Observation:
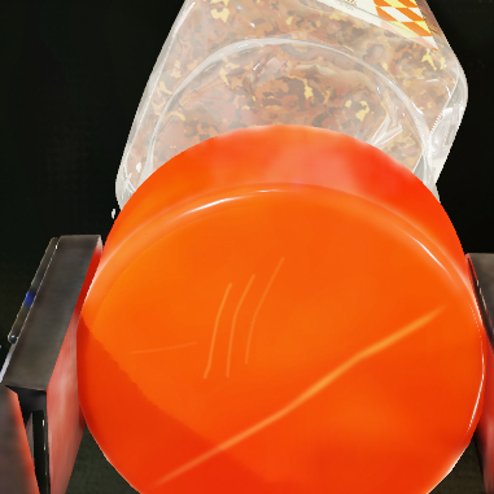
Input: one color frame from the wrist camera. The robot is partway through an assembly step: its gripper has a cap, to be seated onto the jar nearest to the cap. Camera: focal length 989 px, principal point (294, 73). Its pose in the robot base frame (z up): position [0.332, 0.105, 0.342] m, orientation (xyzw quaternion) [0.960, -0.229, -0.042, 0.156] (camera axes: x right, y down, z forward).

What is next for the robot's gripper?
Shift the cap 5.1 mm toward the viewer. Then guide it straight on.
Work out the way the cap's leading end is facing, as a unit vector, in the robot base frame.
[0.00, -0.01, -1.00]
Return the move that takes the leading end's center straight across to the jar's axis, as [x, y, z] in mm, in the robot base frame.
[2.7, 4.4, 0.0]
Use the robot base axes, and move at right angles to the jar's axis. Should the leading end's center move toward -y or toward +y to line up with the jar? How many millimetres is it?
+y, 4.4 mm
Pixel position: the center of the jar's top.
(286, 230)
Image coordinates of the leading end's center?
(282, 295)
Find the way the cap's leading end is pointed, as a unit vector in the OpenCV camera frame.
[0.01, -0.31, 0.95]
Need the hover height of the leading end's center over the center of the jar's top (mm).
11.1 mm
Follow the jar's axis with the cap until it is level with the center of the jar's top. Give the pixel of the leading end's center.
(284, 258)
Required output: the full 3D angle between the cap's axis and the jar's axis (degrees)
1 degree
